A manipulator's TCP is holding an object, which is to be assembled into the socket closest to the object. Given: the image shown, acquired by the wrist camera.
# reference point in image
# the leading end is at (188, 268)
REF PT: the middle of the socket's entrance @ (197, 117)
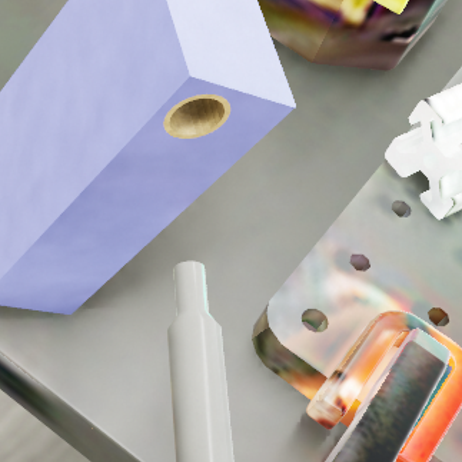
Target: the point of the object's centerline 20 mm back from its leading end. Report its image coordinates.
(196, 364)
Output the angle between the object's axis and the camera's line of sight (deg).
61.5
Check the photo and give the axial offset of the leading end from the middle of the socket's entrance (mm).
32.7
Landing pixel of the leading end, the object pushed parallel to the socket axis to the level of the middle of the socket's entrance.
(151, 134)
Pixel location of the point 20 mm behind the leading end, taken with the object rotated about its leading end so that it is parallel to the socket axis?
(214, 361)
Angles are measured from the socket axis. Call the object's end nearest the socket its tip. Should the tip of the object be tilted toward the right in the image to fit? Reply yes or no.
no
